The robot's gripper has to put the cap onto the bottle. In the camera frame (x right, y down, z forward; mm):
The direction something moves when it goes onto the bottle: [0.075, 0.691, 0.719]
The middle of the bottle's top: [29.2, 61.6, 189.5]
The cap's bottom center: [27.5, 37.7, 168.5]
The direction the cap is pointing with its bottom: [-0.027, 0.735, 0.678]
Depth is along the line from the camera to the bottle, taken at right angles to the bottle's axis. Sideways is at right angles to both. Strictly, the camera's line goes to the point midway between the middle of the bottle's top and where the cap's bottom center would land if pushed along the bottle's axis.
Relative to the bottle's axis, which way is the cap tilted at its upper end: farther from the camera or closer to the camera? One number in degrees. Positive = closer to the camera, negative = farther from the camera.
-4
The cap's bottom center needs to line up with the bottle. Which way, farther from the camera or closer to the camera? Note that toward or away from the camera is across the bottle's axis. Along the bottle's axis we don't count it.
closer
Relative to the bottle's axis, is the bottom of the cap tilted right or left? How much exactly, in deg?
left, 5°
